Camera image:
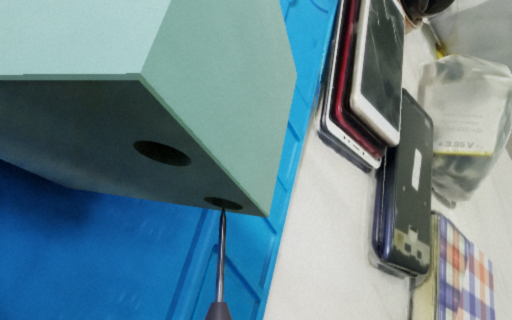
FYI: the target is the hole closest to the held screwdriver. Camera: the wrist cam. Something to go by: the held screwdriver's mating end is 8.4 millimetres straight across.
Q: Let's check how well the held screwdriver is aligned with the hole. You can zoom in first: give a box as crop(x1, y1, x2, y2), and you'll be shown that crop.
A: crop(80, 130, 270, 320)
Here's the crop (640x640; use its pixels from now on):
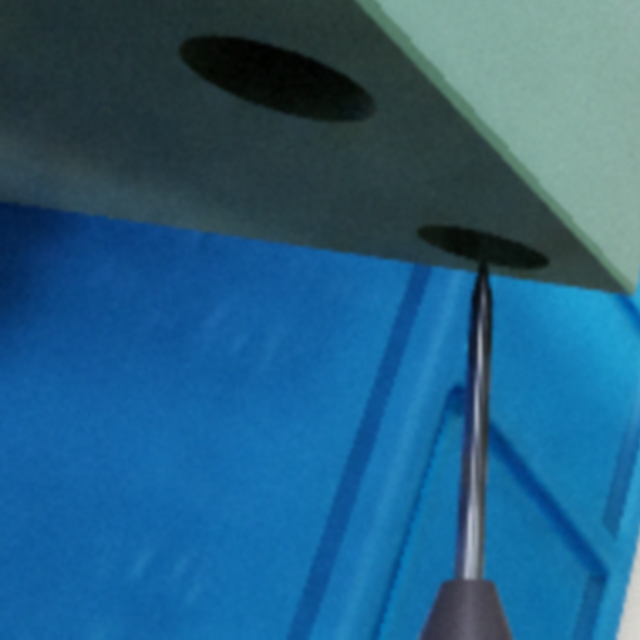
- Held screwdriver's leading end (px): [483, 262]
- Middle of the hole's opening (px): [482, 248]
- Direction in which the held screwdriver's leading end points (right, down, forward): [-0.02, -0.81, 0.58]
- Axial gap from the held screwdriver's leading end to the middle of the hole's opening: 0.7 mm
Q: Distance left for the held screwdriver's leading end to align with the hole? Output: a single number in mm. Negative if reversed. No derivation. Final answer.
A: +0.3
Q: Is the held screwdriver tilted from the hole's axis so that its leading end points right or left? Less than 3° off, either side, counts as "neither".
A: Left
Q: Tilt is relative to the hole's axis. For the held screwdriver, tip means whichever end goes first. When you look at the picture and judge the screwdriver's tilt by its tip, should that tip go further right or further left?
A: The tip should go further right.
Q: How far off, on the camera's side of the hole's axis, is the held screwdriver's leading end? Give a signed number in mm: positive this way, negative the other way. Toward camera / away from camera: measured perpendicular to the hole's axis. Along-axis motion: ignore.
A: -1.7
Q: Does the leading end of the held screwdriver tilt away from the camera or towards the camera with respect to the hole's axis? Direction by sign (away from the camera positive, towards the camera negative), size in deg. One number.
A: +15.8
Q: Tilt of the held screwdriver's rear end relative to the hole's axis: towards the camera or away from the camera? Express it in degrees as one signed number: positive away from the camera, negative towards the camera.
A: -15.8
